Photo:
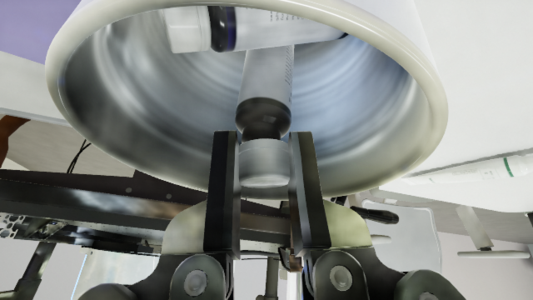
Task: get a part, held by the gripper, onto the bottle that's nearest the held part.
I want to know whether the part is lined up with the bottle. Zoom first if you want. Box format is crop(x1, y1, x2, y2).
crop(220, 100, 320, 200)
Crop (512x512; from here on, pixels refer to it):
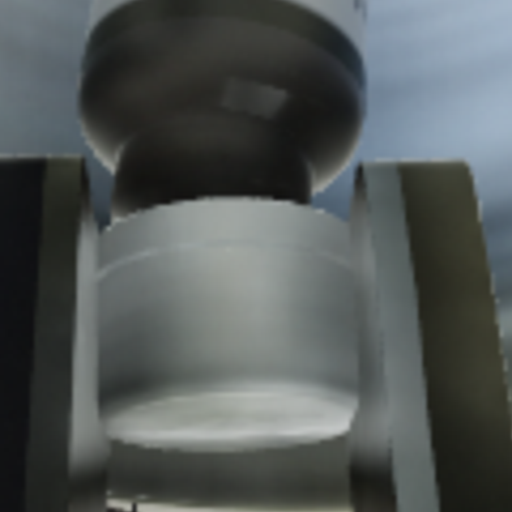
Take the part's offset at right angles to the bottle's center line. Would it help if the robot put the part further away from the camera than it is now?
Yes
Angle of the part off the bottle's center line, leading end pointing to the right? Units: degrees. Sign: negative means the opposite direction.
-7
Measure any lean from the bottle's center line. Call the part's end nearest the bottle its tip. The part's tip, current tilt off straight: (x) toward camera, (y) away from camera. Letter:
x
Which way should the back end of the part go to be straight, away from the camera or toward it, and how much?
Toward the camera, 5 degrees.
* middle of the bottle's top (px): (209, 222)
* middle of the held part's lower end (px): (226, 252)
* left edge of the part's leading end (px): (87, 253)
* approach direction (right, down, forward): [0.08, -0.89, 0.45]
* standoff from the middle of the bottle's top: 3.5 mm
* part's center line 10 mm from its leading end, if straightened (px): (214, 373)
